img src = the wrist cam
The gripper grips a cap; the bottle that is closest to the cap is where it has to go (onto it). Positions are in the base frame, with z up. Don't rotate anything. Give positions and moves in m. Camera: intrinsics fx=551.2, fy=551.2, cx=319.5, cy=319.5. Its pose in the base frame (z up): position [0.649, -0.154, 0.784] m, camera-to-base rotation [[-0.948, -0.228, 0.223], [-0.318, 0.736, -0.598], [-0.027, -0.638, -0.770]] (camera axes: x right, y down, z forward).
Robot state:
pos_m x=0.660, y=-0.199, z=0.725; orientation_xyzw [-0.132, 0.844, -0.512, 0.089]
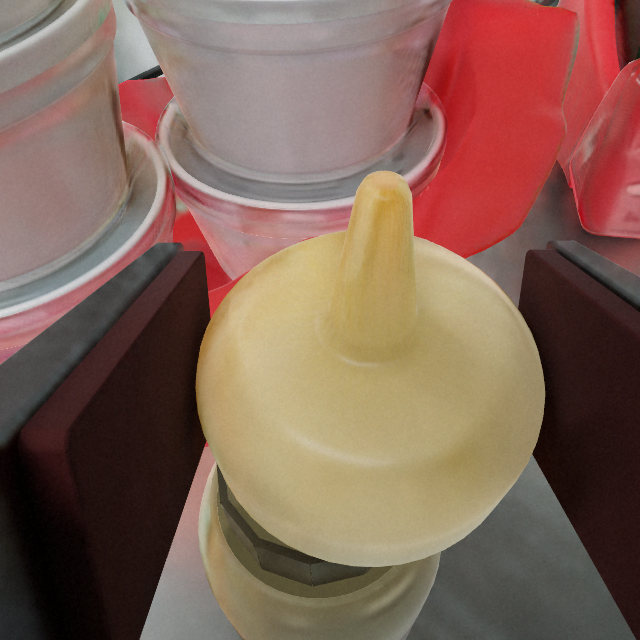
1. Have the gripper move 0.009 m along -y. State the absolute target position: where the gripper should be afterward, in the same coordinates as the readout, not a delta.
x=0.660, y=-0.208, z=0.725
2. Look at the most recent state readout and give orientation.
[-0.132, 0.844, -0.512, 0.089]
